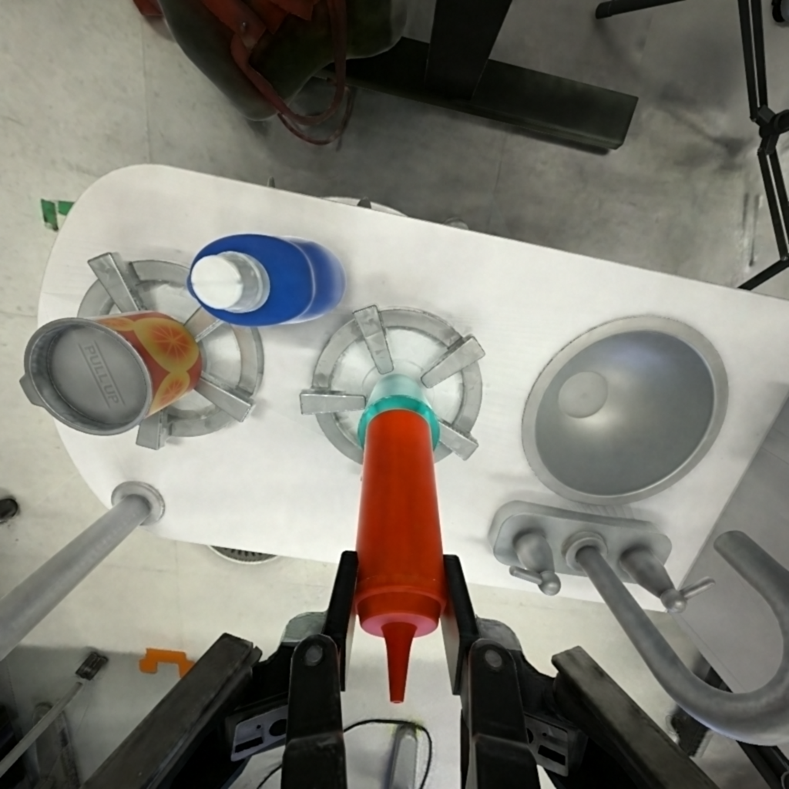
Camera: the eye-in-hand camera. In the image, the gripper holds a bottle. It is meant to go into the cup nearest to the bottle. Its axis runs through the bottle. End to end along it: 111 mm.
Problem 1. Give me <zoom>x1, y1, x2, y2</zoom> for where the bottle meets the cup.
<zoom>160, 280, 560, 680</zoom>
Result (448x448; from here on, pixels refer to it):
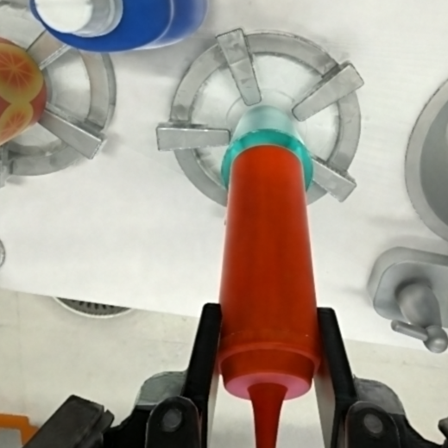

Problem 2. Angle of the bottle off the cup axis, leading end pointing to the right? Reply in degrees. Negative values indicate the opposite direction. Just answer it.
2

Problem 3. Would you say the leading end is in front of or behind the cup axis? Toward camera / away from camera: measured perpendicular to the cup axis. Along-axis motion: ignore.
in front

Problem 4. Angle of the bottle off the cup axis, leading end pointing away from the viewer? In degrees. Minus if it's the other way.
-22

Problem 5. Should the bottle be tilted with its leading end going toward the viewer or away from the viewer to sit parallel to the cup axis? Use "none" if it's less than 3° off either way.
away

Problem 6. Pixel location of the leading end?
(266, 170)

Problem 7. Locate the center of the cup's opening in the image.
(267, 172)

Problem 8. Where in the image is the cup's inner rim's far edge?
(269, 211)

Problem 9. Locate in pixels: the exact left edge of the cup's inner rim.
(222, 174)

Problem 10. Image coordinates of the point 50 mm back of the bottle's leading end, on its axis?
(267, 265)

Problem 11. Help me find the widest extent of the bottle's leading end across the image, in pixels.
72 px

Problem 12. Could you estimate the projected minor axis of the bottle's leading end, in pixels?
50 px

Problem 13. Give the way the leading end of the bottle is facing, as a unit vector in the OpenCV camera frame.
[0.00, -0.64, 0.76]

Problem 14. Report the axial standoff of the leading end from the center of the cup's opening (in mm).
12.5 mm

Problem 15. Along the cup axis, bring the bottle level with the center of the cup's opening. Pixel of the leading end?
(266, 160)

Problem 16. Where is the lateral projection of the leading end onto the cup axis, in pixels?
(267, 183)
